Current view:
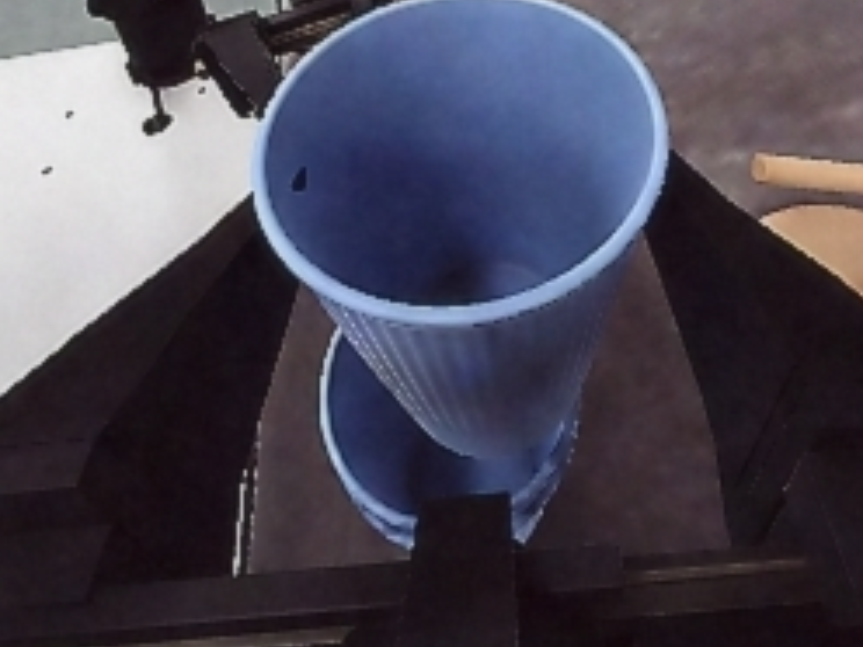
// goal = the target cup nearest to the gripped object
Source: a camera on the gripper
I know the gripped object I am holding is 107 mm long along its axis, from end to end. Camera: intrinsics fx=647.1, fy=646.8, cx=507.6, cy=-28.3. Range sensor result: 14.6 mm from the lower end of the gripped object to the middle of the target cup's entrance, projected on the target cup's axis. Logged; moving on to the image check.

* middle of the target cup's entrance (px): (451, 365)
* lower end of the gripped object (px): (492, 349)
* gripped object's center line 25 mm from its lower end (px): (487, 309)
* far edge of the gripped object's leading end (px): (477, 263)
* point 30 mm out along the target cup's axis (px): (443, 320)
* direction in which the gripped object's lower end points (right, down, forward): [0.05, 0.80, 0.60]
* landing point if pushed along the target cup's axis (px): (494, 369)

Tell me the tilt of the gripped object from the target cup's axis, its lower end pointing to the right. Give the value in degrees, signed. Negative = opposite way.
+0.9

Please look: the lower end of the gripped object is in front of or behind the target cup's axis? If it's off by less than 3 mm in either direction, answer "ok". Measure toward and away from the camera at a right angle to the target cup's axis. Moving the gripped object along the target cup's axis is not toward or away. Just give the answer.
in front

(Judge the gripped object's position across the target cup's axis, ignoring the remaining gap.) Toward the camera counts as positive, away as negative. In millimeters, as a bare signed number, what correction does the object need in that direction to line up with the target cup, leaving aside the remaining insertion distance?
-4
